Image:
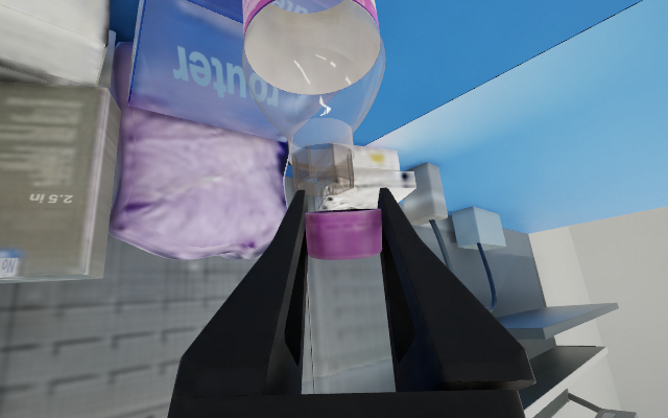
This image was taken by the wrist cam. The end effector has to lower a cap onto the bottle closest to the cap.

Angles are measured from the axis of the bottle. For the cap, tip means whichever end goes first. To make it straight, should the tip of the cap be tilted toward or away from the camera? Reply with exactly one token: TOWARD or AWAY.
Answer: AWAY
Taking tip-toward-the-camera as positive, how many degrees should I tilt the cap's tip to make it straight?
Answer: -17.9 degrees
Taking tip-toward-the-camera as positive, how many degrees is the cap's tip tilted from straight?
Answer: 17.9 degrees
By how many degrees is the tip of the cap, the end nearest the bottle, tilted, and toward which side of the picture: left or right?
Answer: 2.1° to the right
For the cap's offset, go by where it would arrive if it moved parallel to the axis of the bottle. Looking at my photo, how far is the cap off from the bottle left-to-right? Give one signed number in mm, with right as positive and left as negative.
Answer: +6.1 mm
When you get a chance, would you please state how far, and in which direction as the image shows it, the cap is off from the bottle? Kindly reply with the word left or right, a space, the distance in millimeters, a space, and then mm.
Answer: right 6.1 mm
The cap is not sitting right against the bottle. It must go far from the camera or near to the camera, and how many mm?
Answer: Near to the camera, by 3.3 mm.
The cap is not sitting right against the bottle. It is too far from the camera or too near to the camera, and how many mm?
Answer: Too far from the camera, by 3.3 mm.
